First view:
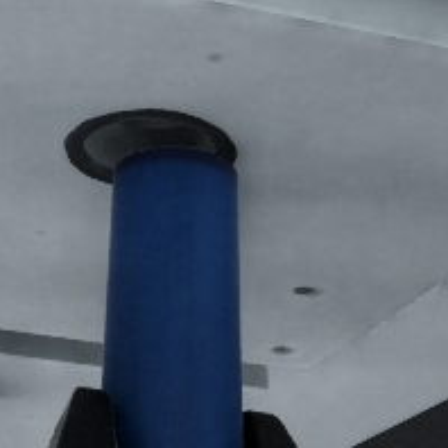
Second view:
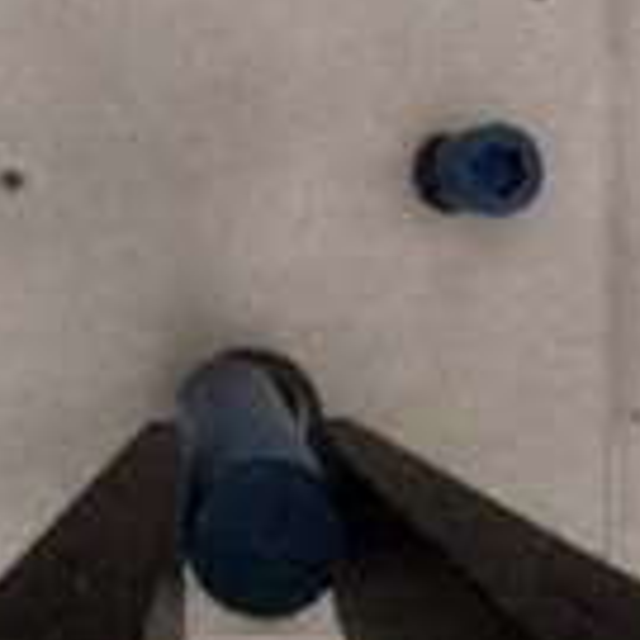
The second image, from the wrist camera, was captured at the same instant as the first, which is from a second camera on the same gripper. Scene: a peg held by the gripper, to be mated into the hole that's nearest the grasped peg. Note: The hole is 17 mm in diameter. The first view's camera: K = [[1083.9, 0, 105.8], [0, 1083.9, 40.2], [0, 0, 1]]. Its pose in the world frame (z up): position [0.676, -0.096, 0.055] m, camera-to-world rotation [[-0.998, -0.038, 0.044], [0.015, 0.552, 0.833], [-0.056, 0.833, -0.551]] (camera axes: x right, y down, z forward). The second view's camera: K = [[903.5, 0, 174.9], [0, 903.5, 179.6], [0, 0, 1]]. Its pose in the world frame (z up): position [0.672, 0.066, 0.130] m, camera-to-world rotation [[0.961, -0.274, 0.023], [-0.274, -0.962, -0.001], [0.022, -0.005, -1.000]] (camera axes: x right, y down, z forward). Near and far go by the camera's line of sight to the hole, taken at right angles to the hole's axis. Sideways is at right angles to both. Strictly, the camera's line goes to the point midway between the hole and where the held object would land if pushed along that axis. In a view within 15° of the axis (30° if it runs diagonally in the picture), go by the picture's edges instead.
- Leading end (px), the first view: [175, 173]
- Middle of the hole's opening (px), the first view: [149, 152]
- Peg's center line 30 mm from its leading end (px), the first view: [170, 410]
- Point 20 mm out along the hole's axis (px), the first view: [144, 304]
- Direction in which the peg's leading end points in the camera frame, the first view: [0.05, -0.83, 0.56]
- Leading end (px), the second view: [227, 408]
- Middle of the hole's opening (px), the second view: [253, 420]
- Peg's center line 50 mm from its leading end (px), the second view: [267, 538]
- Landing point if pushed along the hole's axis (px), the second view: [226, 406]
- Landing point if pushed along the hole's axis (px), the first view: [175, 165]
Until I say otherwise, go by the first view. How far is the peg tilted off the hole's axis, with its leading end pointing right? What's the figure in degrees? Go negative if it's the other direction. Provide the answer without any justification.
0
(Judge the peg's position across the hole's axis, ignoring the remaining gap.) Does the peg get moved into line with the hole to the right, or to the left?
left
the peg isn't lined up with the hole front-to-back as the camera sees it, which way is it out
back, away from the camera
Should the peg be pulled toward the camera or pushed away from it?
pulled
